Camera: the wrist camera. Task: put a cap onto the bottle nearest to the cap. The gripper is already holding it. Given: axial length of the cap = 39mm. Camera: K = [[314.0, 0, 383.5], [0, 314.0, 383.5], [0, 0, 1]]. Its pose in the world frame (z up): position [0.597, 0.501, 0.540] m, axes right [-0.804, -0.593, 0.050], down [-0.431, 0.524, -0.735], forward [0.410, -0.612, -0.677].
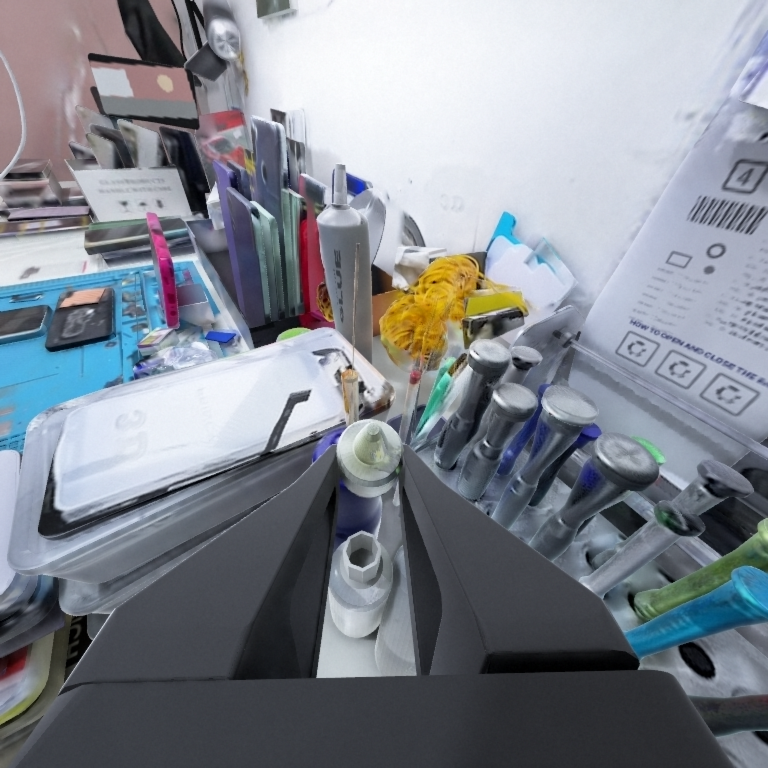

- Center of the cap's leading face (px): [368, 467]
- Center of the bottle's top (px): [361, 550]
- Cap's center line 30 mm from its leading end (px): [369, 439]
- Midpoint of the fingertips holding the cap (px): [369, 457]
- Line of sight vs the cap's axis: 16°
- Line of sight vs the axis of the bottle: 19°
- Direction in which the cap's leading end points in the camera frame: [-0.06, 0.51, 0.86]
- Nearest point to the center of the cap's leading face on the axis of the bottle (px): [362, 492]
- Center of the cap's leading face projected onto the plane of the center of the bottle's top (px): [366, 528]
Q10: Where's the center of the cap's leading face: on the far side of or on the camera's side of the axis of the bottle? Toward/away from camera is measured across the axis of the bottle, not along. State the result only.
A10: Far side
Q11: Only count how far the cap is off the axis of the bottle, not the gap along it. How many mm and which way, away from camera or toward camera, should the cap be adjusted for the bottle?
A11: 10.3 mm toward the camera.
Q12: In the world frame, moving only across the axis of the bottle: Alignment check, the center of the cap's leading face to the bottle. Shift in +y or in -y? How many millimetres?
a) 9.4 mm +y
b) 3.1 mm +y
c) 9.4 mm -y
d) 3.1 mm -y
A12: a
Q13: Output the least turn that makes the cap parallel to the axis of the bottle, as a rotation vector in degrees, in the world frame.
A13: [13, 10, 0]
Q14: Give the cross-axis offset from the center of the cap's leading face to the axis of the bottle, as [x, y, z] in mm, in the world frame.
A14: [-4.7, 9.4, 0.0]
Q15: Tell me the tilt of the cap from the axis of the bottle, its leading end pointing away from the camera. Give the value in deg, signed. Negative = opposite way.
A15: 16
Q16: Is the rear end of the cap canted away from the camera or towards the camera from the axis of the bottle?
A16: Towards
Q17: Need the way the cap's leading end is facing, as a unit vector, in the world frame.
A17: [0.18, -0.22, -0.96]
